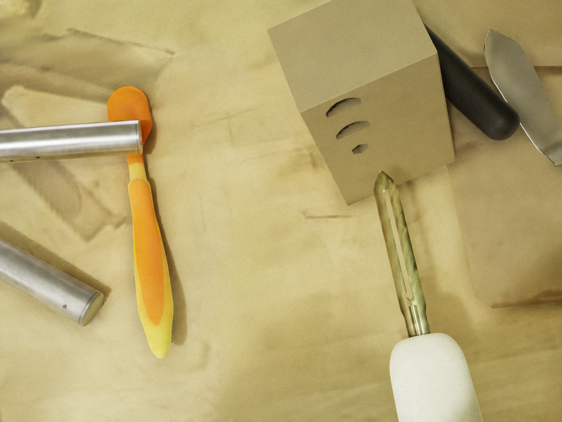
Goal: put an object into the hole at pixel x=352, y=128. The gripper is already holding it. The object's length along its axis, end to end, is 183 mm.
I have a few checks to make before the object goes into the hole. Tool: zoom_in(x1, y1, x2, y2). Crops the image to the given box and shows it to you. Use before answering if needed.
zoom_in(280, 30, 520, 270)
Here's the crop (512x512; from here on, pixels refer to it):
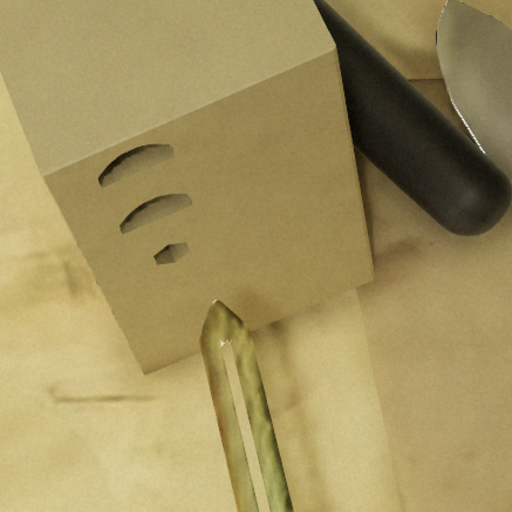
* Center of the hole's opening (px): (153, 210)
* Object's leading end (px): (215, 300)
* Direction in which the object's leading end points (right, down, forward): [-0.16, -0.91, 0.39]
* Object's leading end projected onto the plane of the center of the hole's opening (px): (166, 185)
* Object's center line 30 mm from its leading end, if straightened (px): (274, 437)

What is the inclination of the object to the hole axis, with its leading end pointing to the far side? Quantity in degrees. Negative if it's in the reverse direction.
-1

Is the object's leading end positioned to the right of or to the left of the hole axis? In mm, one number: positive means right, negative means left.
4.1

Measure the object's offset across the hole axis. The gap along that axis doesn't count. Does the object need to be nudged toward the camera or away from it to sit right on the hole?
Away from it

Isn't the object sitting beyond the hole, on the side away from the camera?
No

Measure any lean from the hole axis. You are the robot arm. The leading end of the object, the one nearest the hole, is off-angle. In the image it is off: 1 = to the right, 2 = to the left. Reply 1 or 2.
1

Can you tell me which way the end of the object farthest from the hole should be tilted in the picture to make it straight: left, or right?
Right
